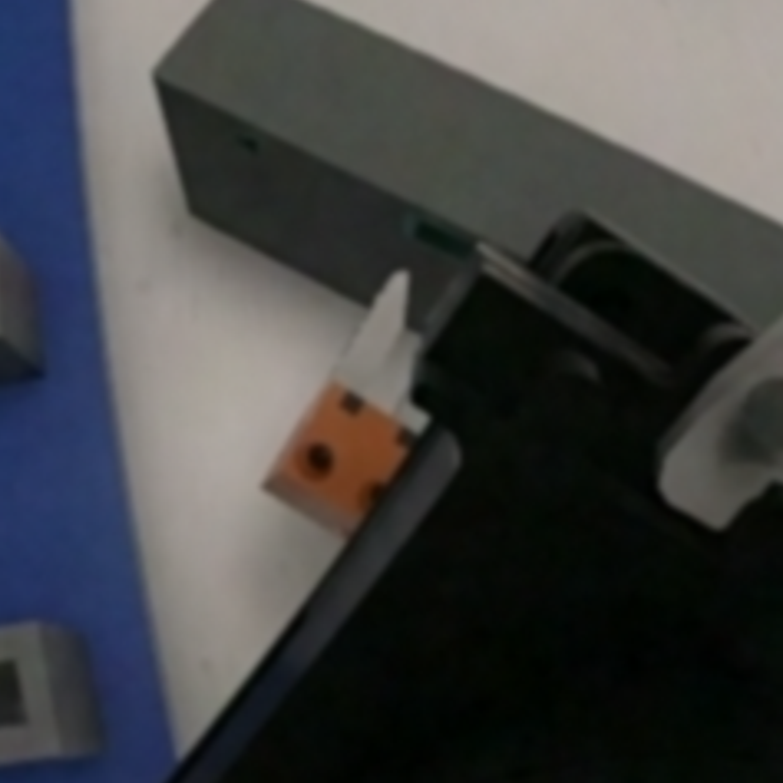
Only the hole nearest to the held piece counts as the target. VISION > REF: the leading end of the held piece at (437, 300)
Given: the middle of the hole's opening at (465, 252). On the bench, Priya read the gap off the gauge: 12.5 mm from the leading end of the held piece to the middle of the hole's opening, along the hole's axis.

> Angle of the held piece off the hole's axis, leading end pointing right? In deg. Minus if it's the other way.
0
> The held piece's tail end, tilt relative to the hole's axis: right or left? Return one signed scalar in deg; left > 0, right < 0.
0
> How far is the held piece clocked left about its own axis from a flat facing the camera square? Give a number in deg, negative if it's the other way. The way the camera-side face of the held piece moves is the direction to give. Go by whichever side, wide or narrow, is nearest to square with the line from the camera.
-8
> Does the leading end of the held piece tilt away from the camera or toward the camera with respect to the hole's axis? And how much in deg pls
Away, 6 degrees
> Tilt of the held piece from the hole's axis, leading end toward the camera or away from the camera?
Away
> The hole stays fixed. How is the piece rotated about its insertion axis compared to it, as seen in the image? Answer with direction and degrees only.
clockwise 16 degrees
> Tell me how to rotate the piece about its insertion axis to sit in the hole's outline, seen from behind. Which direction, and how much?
Counterclockwise, 16 degrees
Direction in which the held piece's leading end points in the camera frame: [0.43, -0.72, 0.54]
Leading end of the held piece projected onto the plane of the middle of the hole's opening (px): (464, 252)
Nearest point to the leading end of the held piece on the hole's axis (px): (437, 299)
